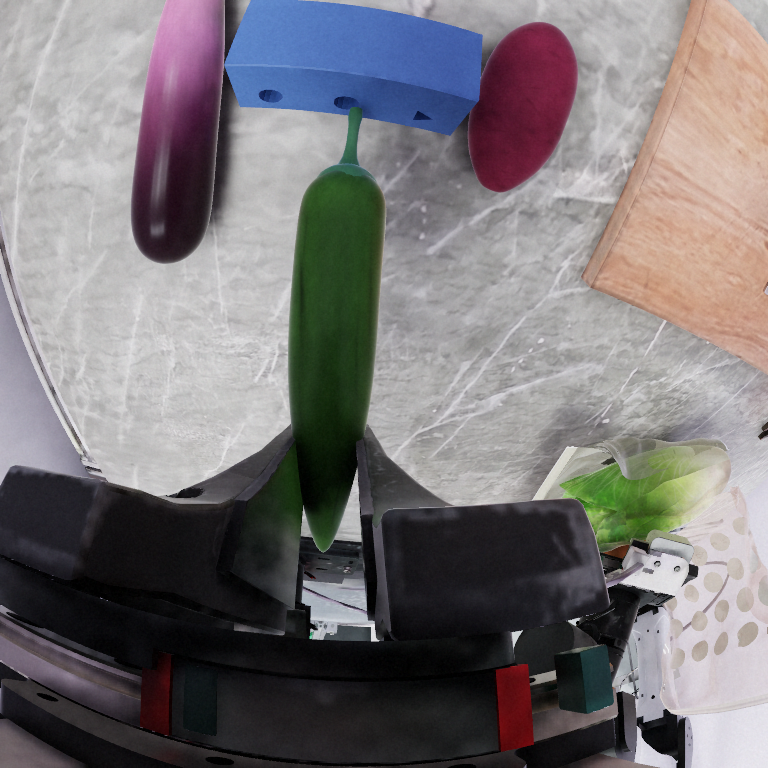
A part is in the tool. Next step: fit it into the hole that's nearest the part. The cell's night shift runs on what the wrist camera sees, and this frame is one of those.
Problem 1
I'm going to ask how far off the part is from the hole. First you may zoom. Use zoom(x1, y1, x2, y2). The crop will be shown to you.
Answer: zoom(310, 90, 410, 190)
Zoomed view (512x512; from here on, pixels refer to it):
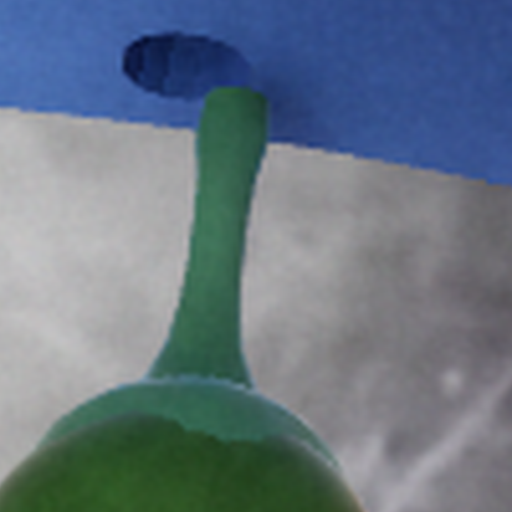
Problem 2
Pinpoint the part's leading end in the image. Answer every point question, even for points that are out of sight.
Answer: (236, 100)
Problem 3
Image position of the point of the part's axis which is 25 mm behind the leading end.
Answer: (199, 425)
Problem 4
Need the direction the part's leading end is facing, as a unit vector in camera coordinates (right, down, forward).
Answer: [0.08, -0.98, -0.18]
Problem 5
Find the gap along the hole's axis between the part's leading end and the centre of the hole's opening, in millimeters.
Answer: 2.0 mm
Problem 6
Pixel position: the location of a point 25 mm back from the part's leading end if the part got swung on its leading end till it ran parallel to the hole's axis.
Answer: (178, 421)
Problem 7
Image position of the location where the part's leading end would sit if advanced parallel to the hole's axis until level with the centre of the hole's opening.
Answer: (241, 77)
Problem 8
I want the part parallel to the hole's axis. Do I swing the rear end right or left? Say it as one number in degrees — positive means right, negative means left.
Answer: -3
